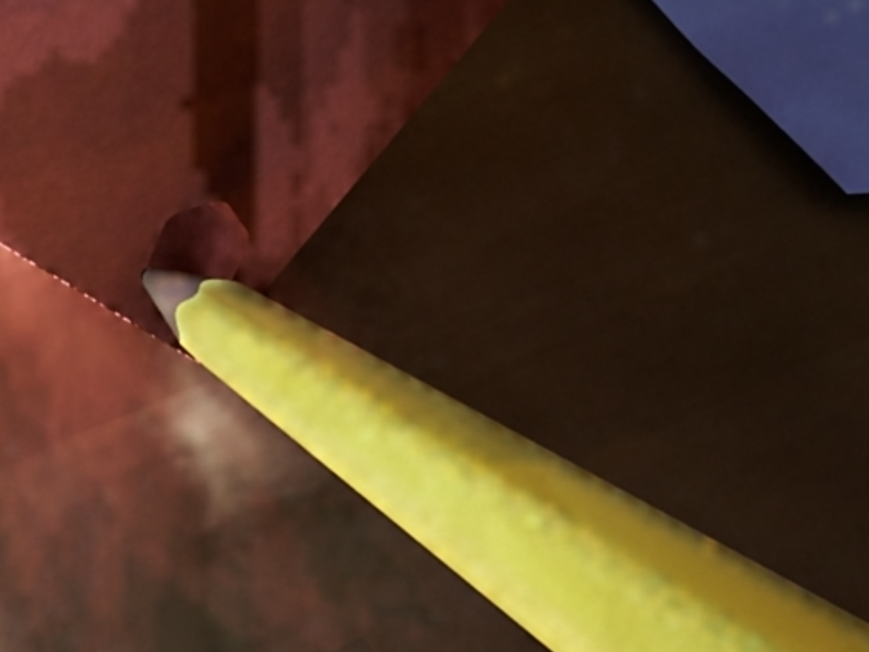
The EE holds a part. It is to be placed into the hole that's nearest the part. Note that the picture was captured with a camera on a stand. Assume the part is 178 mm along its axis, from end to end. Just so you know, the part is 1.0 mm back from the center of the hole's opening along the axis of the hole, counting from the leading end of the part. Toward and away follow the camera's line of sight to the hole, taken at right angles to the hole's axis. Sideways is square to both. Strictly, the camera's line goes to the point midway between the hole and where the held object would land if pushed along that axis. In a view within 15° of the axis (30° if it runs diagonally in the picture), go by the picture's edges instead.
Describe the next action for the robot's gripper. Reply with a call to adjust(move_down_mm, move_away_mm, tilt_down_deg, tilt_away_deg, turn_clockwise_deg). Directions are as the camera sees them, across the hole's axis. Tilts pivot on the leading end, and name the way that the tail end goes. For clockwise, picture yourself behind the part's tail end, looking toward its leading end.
adjust(-5.1, 3.8, 6, 7, 0)
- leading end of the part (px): (147, 274)
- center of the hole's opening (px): (198, 255)
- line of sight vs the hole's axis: 35 degrees
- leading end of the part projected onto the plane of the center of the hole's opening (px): (144, 270)
